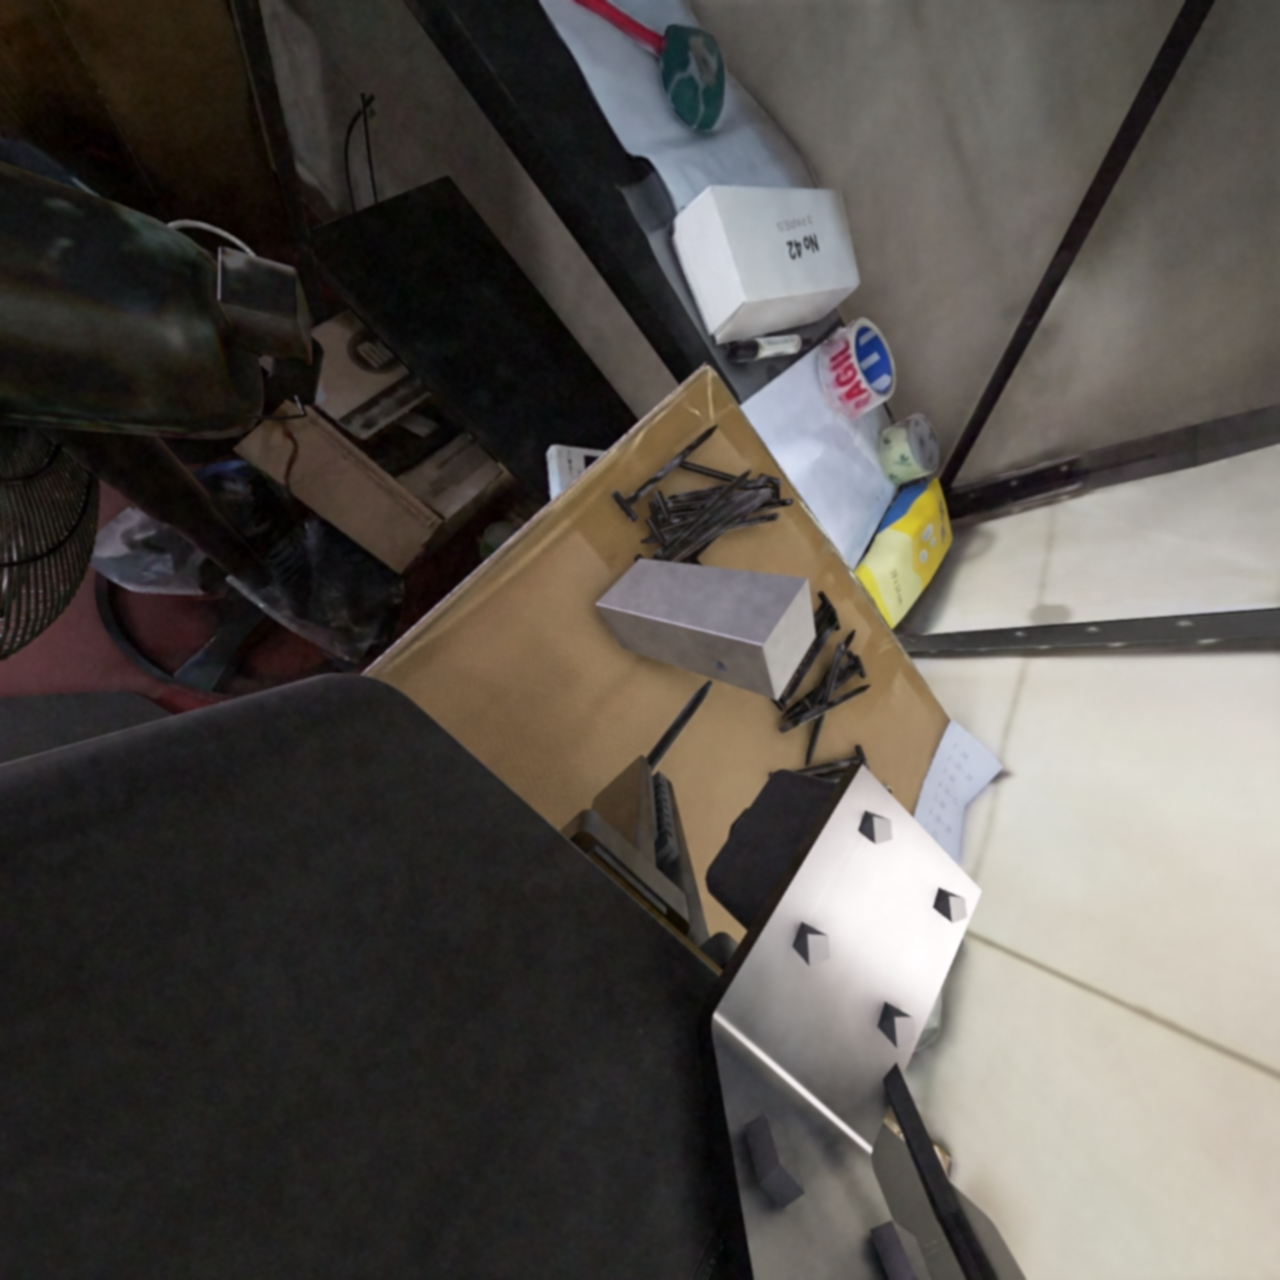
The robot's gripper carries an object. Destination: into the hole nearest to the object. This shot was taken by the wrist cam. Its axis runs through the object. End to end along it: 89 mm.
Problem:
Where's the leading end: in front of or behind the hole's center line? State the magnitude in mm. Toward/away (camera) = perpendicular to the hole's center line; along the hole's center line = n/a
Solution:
Behind, 4.3 mm
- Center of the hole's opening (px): (719, 665)
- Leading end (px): (711, 681)
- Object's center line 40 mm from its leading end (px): (653, 758)
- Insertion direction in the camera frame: [0.59, -0.69, 0.41]
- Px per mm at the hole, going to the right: 2.5
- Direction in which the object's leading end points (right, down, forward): [0.61, -0.67, 0.43]
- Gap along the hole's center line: 5.9 mm
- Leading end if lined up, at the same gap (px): (712, 676)
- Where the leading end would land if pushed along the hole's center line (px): (718, 670)
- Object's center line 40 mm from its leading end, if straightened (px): (655, 760)
